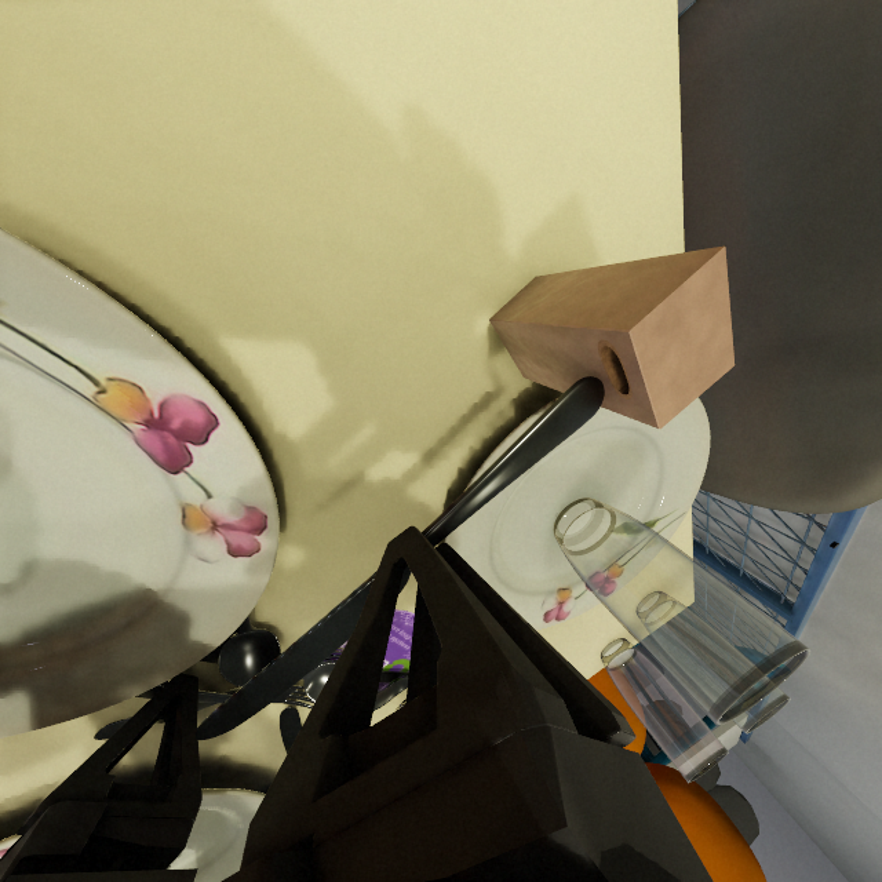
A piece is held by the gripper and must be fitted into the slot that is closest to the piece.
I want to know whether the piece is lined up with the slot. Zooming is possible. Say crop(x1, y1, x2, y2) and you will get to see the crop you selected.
crop(470, 290, 650, 470)
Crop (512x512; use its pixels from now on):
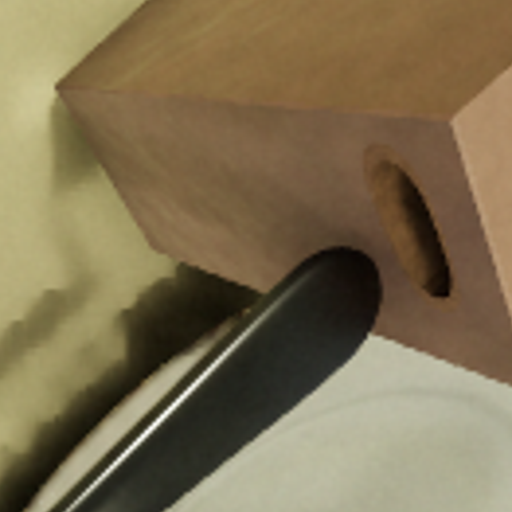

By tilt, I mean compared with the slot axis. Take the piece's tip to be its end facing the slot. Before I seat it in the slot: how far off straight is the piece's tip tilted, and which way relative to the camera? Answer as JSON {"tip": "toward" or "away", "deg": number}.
{"tip": "away", "deg": 3}

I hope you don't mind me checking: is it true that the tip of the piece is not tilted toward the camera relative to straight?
Yes

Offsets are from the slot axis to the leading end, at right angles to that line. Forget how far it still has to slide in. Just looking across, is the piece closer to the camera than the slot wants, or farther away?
farther away

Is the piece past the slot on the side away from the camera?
Yes

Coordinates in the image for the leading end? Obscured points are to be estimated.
(375, 268)

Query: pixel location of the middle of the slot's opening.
(412, 233)

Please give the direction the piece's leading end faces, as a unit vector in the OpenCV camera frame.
[0.74, -0.67, 0.00]

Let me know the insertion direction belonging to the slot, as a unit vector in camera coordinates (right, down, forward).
[0.74, -0.67, -0.05]

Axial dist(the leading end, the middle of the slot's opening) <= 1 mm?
yes

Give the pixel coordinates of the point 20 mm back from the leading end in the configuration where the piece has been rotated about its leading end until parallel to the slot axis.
(274, 357)

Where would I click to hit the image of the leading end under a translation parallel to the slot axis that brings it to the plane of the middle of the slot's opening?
(377, 266)
